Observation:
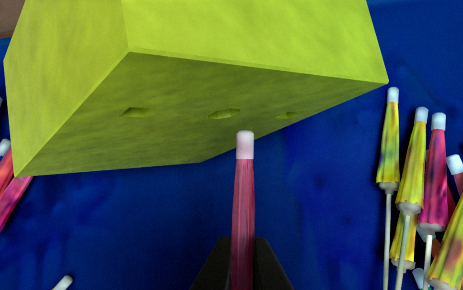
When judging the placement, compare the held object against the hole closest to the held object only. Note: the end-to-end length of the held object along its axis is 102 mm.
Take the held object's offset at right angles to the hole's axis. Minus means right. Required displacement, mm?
5 mm
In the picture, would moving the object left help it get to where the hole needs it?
Yes
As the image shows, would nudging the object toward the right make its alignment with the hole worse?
Yes
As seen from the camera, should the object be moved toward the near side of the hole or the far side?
near
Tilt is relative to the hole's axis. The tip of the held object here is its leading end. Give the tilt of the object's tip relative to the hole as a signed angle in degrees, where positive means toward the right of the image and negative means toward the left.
+13°
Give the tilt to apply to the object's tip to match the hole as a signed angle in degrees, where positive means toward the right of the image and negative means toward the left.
-13°
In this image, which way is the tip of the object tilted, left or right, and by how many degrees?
Right, 13 degrees
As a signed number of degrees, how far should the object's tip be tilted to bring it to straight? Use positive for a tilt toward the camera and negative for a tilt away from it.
-10°
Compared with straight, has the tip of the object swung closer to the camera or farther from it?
closer
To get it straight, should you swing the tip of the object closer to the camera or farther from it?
farther
